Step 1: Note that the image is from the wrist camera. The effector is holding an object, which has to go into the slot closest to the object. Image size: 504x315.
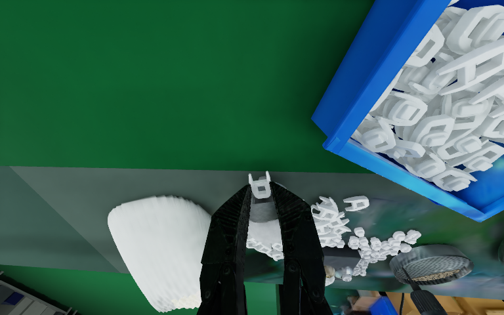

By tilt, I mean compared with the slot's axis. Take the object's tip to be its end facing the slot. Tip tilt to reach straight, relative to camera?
9° away from the camera.
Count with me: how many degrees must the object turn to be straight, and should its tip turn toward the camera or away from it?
9 degrees, away from the camera.
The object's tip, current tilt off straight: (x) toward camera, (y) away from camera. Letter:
x
